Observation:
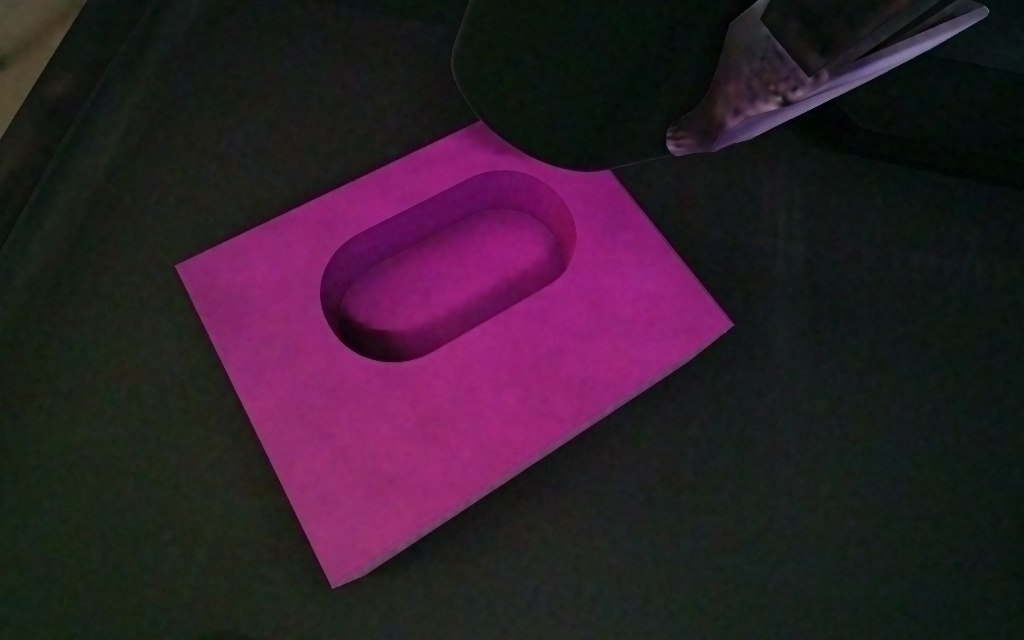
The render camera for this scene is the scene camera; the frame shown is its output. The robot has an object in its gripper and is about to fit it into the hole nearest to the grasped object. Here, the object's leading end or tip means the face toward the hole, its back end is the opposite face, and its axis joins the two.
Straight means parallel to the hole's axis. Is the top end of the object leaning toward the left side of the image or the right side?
Right side

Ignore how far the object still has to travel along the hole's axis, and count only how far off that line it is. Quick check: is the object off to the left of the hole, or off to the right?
It's off to the right.

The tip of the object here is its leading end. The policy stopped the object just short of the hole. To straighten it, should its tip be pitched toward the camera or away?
Its tip should be pitched away from the camera.

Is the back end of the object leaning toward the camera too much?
No

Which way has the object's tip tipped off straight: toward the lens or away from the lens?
Toward the lens, by 15°.

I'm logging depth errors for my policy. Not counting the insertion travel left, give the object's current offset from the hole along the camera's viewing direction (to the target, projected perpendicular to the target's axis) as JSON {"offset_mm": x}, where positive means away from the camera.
{"offset_mm": 18.8}

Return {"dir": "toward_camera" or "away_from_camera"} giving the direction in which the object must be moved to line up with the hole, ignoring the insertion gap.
{"dir": "toward_camera"}

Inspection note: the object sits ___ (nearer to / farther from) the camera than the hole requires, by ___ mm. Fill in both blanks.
Farther from, 18.8 mm
